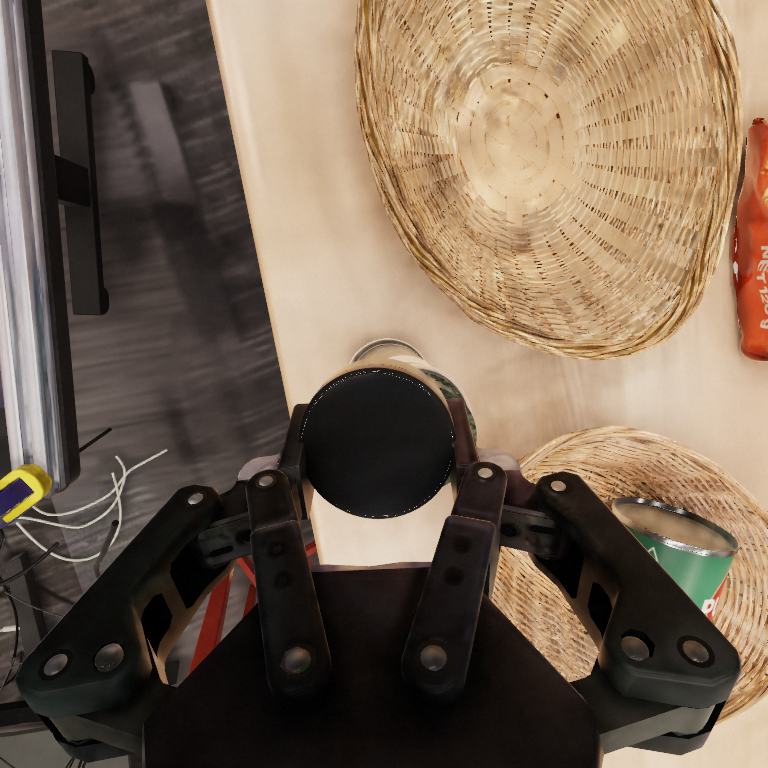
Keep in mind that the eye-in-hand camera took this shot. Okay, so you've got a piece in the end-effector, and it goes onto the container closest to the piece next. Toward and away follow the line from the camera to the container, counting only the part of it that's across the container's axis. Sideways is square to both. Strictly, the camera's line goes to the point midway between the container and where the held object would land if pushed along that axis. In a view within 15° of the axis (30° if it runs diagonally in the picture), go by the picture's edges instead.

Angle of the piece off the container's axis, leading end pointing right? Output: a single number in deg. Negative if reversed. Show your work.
Leading end at (379, 428)
10 mm back along its center line: (378, 437)
If it were straight, that would be at (382, 437)
The difference has a component of 4.2 px left
At about 3.05 px/mm, that's 4.2 / 3.05 = 1.4 mm
Its rear end leans asin(1.4 / 10) = 8° that way, so its leading end points right
Final answer: 8
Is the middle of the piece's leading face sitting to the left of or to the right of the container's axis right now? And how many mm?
12.4 mm left
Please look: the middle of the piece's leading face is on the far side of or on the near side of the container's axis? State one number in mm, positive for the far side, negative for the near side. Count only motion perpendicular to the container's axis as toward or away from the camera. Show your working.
Leading end at (379, 428), container at (423, 439)
Gap along the axis ≈ 11.5 mm
Pushed straight on, it lands at (376, 419)
Its miss has a component of 38.0 px to the near side
Scale that way ≈ 2.57 px/mm
Offset = 38.0 / 2.57 = 14.8 mm
Final answer: -14.8
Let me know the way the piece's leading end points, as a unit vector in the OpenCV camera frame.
[0.05, -0.20, 0.98]
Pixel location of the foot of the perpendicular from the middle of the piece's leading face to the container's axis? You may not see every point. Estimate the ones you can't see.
(428, 449)
